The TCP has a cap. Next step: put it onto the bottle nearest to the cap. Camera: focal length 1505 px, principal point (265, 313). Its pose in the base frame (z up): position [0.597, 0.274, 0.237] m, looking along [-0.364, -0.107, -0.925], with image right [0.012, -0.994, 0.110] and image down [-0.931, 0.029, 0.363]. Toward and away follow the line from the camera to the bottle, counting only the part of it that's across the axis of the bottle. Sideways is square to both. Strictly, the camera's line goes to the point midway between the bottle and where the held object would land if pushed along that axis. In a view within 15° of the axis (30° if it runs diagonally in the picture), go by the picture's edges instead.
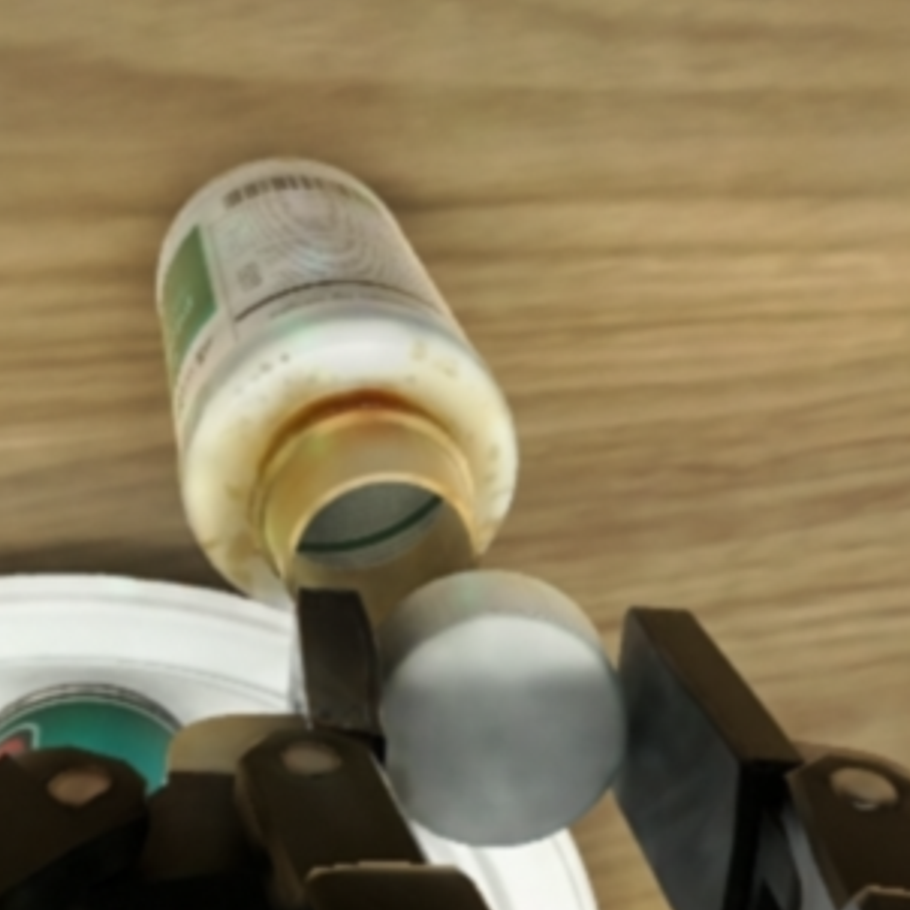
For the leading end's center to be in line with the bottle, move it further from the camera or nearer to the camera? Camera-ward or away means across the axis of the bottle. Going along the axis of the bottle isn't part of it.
Nearer
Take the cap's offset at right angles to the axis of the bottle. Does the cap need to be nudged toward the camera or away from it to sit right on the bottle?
Toward it
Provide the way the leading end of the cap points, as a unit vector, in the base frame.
[-0.17, -0.07, -0.98]
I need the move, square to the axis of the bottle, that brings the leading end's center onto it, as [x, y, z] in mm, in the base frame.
[11.8, 10.0, 0.0]
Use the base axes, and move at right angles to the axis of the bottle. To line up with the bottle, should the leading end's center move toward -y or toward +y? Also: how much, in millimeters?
+y, 10 mm
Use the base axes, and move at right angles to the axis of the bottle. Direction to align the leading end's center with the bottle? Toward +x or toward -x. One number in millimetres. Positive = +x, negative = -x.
12
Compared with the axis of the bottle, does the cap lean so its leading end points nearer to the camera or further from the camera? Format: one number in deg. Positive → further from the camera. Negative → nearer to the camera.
10.5
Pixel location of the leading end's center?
(481, 686)
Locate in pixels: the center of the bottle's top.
(383, 562)
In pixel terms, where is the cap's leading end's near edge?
(439, 575)
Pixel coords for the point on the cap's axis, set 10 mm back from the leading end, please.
(498, 729)
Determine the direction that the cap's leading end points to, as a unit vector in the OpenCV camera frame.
[-0.04, -0.20, 0.98]
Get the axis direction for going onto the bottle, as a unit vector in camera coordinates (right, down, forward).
[-0.11, -0.36, 0.93]
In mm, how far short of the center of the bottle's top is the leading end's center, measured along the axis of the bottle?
8 mm
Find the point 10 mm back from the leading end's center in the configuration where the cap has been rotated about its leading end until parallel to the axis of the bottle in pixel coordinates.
(504, 743)
